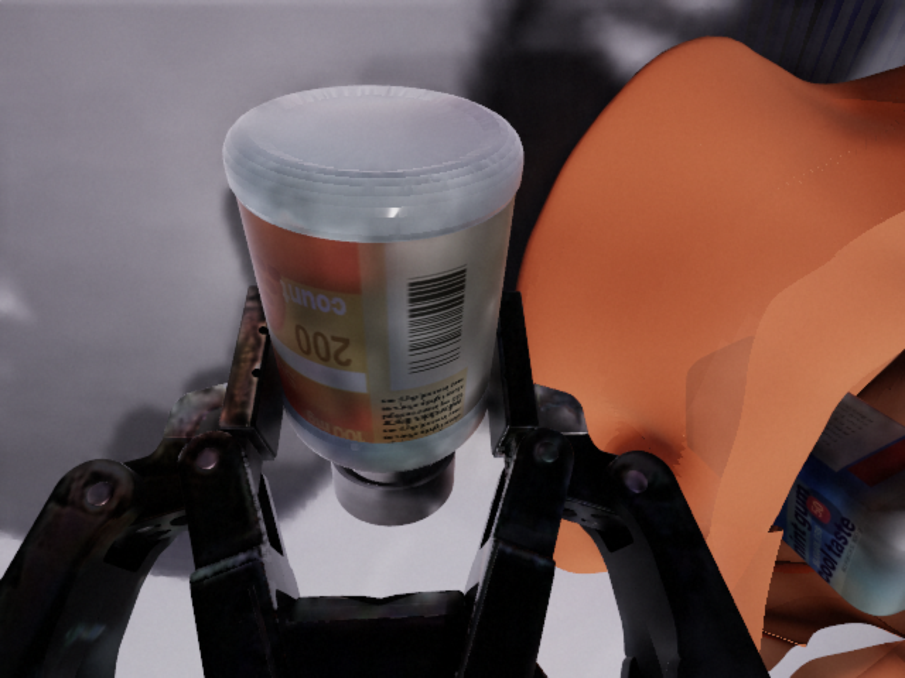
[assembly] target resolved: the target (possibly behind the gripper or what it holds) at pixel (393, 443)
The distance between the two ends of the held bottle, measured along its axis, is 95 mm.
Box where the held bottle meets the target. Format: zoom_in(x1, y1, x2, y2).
zoom_in(130, 60, 670, 600)
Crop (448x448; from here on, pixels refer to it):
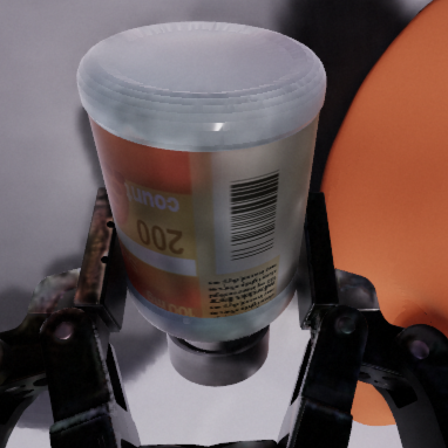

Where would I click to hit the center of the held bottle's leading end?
(217, 314)

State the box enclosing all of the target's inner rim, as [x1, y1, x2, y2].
[170, 289, 265, 353]

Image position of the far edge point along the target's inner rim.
(217, 288)

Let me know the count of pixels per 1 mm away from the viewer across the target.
1.8

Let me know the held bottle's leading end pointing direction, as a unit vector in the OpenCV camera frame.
[-0.05, 0.75, 0.65]

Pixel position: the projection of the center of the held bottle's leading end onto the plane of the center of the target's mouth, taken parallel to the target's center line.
(217, 321)

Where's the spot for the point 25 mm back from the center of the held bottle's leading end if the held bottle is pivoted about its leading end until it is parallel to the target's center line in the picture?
(215, 258)

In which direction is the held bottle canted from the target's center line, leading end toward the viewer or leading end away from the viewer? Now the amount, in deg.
11° away

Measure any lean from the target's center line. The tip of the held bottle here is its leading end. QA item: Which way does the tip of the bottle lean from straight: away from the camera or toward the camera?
The tip leans 11° away from the camera.

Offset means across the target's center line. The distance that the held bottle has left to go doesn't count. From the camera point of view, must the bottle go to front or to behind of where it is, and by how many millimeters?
To behind, 2.1 mm

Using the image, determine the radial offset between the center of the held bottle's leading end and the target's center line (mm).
2.2
